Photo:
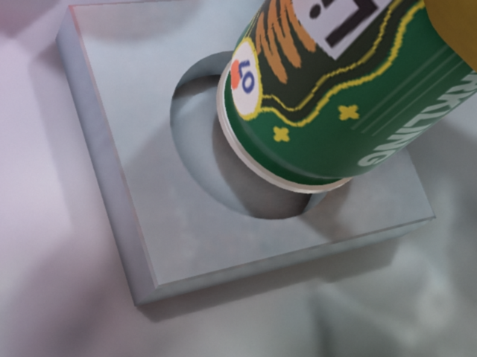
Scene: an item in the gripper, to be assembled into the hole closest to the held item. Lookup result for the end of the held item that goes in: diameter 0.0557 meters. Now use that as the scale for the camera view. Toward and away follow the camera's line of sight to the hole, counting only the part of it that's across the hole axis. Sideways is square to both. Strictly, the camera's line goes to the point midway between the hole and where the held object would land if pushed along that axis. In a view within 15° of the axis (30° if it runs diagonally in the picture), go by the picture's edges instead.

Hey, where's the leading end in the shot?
(294, 116)
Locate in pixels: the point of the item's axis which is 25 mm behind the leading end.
(333, 75)
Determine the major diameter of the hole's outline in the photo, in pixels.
186
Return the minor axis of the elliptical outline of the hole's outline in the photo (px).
149
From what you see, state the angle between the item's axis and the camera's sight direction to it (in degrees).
40
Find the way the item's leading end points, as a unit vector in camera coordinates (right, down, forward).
[-0.39, 0.39, 0.83]
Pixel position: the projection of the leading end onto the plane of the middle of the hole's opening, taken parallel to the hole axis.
(292, 118)
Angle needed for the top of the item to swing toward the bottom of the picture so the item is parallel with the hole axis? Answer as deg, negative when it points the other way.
1
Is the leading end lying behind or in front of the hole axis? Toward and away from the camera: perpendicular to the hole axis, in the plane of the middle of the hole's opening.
behind
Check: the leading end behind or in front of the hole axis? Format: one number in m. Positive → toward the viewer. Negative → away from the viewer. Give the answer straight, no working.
-0.013
